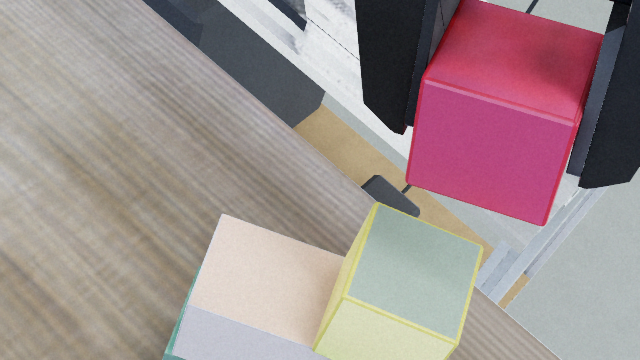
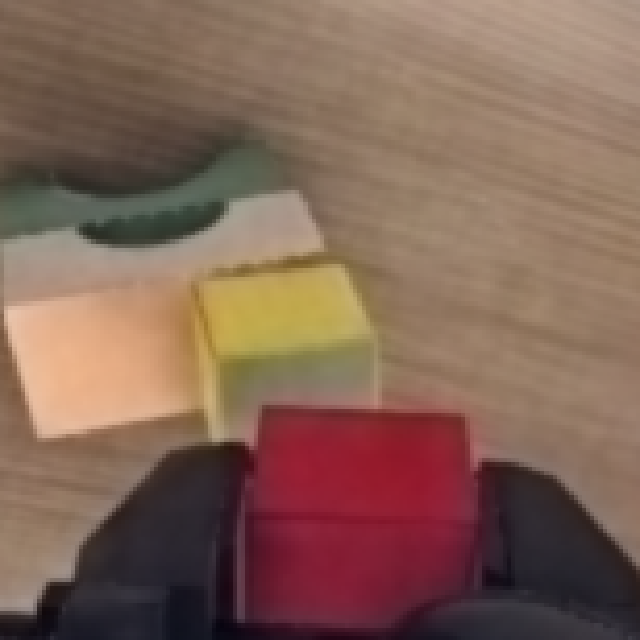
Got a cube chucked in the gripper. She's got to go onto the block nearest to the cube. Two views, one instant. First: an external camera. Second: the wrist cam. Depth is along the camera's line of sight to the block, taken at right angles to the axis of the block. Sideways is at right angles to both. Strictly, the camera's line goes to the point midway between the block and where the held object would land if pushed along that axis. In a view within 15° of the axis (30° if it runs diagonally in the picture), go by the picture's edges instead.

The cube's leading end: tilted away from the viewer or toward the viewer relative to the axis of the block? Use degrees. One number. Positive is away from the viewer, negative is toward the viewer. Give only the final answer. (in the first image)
-1
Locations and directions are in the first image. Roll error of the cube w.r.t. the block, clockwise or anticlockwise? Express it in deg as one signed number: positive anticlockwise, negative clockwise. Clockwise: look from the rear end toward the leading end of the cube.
-5
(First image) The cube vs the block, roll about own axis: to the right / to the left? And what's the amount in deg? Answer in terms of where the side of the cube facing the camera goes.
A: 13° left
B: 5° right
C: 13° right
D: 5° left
D
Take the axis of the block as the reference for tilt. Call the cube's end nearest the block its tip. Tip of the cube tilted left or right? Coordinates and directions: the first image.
Right
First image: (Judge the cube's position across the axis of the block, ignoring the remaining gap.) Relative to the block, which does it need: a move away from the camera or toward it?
toward
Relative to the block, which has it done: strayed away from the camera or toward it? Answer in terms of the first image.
away
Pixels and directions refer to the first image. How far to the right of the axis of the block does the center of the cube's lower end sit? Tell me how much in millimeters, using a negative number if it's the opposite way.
0.8
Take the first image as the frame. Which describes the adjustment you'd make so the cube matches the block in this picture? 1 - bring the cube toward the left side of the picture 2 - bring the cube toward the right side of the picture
1
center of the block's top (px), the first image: (416, 269)
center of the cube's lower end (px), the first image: (490, 161)
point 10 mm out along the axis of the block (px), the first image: (429, 248)
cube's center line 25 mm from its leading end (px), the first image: (512, 74)
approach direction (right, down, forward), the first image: [-0.24, 0.56, 0.79]
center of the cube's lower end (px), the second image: (359, 488)
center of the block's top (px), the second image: (300, 421)
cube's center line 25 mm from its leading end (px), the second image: (357, 584)
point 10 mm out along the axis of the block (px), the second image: (311, 451)
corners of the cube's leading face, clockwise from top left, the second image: (259, 401), (467, 411), (450, 568), (258, 559)
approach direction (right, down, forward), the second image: [-0.21, -0.61, 0.77]
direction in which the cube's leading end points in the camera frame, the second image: [0.01, -0.57, 0.82]
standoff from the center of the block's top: 35.1 mm
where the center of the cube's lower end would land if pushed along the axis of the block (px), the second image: (315, 373)
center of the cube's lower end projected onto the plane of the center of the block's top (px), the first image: (436, 244)
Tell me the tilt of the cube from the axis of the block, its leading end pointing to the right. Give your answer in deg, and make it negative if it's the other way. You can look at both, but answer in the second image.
12
